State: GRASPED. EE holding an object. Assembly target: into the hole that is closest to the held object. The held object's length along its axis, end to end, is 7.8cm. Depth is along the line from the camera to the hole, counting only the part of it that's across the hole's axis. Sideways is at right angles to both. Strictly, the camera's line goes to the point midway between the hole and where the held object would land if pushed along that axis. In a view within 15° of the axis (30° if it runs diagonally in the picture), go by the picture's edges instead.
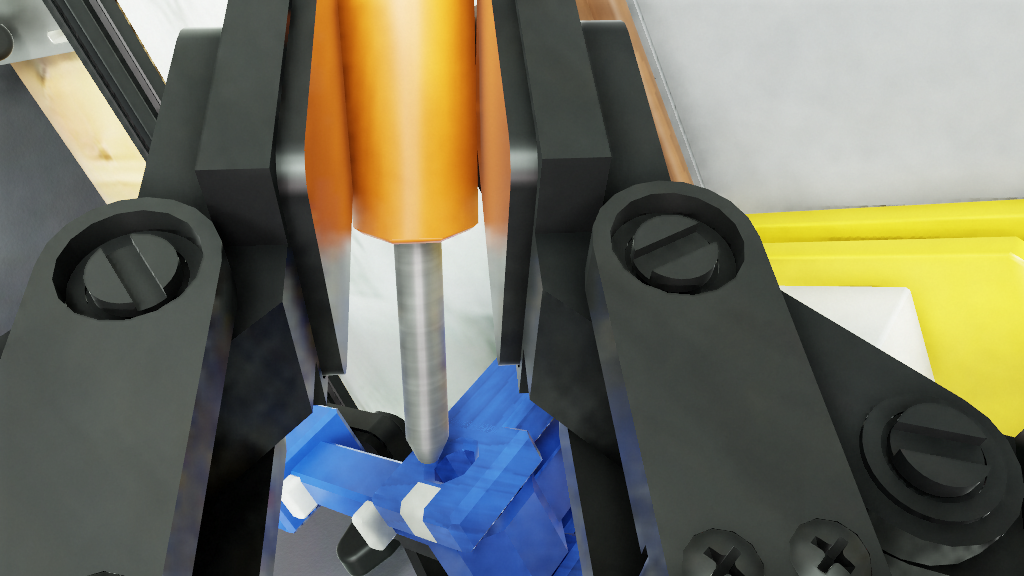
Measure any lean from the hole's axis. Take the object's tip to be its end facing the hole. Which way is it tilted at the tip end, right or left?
left
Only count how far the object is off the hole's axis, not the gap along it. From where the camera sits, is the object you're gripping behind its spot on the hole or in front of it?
In front
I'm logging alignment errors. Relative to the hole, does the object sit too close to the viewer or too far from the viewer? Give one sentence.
It sits too close to the viewer.
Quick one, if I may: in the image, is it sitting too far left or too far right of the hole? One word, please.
left
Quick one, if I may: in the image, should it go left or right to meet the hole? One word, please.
right
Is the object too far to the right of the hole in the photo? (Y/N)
N
